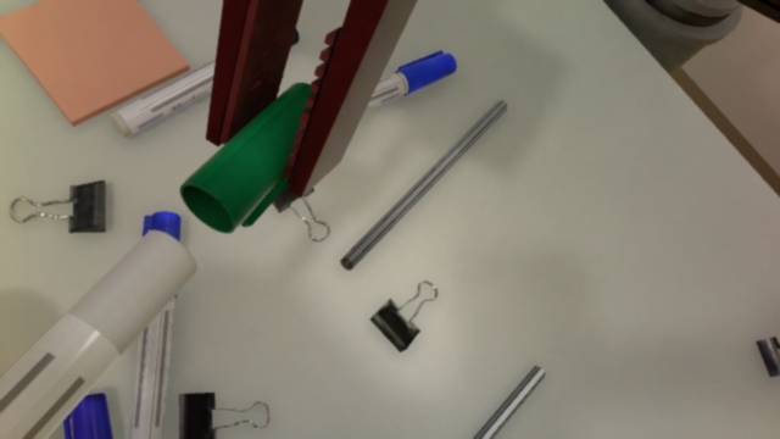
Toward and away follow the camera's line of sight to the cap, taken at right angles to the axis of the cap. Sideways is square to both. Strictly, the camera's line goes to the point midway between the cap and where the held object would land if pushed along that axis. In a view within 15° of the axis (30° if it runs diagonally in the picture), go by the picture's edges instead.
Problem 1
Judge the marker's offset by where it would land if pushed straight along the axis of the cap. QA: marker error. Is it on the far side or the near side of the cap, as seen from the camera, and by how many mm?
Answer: Near side, 1.7 mm
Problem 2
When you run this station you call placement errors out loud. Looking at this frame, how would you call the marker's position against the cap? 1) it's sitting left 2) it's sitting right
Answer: 2
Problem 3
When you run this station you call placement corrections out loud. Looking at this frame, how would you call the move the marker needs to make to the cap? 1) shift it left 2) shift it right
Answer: 1
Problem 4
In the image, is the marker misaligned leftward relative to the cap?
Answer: No
